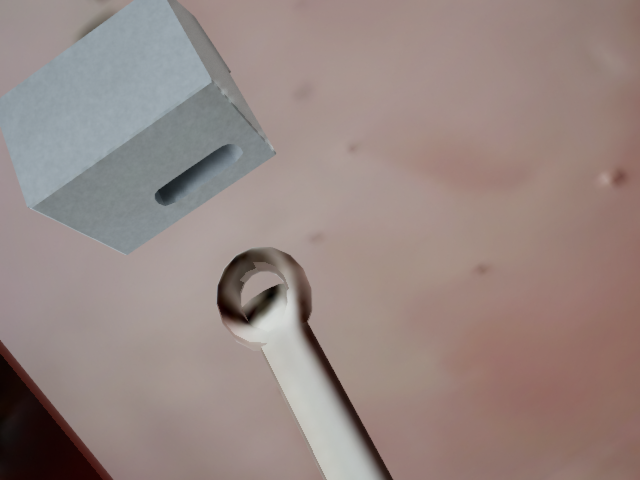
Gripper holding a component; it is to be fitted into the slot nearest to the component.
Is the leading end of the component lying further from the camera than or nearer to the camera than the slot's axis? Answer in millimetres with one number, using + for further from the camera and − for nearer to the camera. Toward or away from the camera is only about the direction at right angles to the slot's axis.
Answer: 2.8
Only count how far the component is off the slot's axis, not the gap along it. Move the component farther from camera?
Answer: No
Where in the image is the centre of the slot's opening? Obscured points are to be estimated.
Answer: [198, 175]
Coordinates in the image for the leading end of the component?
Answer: [239, 253]
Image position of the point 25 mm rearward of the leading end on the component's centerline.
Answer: [278, 329]
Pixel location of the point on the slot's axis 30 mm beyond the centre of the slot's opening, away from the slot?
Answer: [239, 256]
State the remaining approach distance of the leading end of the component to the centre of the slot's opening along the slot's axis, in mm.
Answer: 27.7 mm
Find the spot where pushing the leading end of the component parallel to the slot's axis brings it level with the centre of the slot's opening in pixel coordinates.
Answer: [202, 179]
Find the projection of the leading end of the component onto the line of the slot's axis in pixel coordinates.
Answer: [235, 249]
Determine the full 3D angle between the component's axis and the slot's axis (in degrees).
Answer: 1
